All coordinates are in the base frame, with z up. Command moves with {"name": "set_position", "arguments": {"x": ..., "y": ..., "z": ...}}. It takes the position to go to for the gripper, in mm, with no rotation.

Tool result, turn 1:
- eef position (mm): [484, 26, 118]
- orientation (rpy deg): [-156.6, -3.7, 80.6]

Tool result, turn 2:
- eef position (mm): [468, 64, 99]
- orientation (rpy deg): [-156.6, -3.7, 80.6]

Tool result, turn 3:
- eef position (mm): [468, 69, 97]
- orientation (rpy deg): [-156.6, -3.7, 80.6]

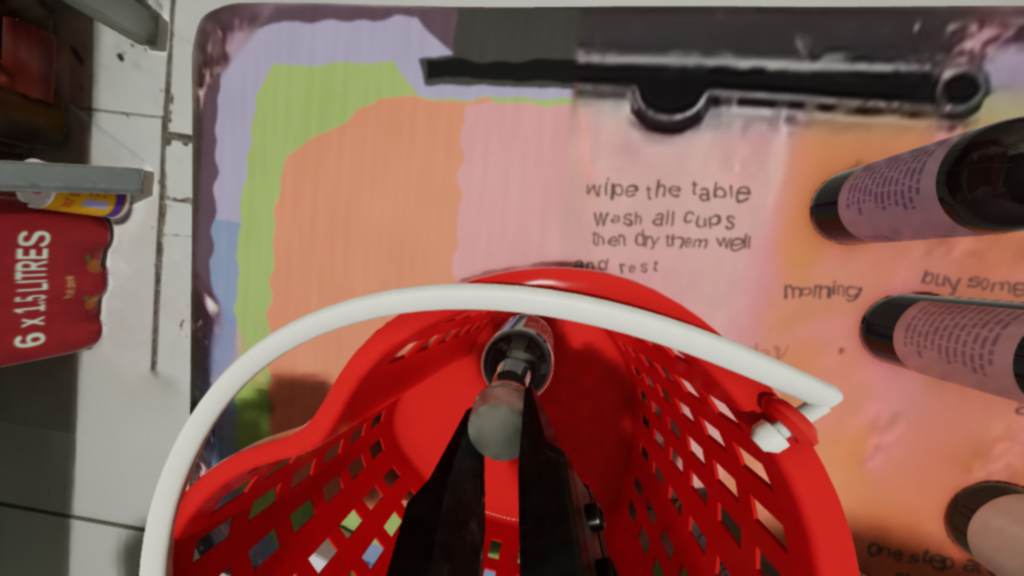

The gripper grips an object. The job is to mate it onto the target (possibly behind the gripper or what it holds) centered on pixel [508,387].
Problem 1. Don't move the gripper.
{"name": "set_position", "arguments": {"x": 468, "y": 69, "z": 97}}
